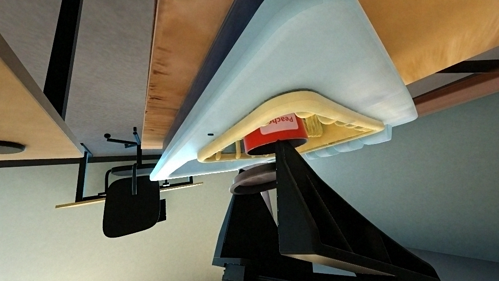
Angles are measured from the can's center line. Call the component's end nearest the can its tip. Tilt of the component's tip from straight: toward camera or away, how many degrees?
Away, 14.5°

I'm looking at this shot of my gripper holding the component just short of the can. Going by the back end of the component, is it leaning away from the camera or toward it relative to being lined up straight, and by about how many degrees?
Toward the camera, 14.5°

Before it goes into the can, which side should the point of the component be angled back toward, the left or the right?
It should be angled back toward the right.

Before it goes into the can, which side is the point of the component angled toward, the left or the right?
It's angled toward the left.

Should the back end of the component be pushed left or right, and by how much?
Left, 4.4°

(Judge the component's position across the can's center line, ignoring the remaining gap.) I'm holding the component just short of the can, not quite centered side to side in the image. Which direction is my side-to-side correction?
Rightward.

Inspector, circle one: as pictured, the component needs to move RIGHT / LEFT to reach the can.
Right
